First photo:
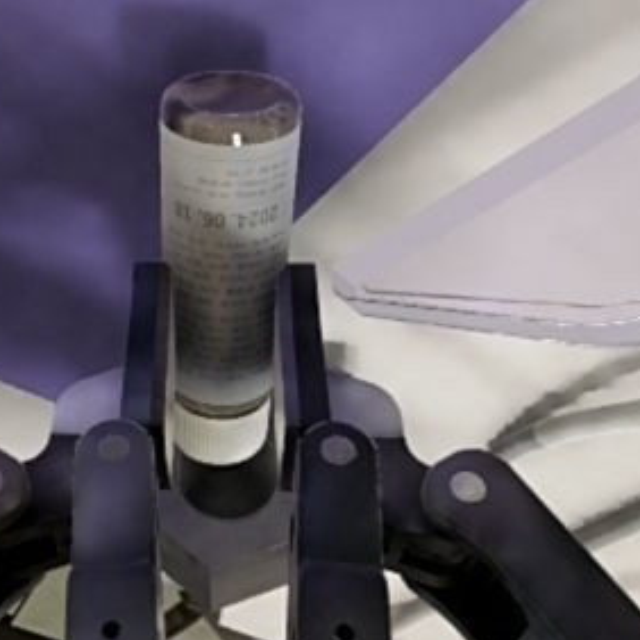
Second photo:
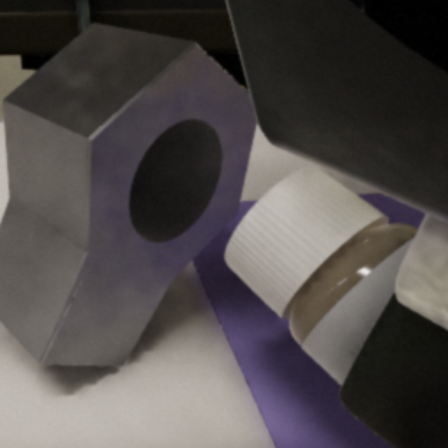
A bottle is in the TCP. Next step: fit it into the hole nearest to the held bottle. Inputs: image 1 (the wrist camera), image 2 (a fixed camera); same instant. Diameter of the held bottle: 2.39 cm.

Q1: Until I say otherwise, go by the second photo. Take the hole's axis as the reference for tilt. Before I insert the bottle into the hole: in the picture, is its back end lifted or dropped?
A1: Dropped

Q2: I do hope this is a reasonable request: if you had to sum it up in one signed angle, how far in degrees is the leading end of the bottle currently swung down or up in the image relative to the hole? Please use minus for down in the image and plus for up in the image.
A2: +14°

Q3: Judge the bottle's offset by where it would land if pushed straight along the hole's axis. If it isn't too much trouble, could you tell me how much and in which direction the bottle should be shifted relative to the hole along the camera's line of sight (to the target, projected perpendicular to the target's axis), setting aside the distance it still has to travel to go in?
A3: 1 mm toward the camera

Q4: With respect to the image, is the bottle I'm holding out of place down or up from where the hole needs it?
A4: up

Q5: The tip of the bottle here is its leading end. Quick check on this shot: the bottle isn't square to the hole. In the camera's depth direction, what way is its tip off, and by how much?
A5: Toward the camera, 9°
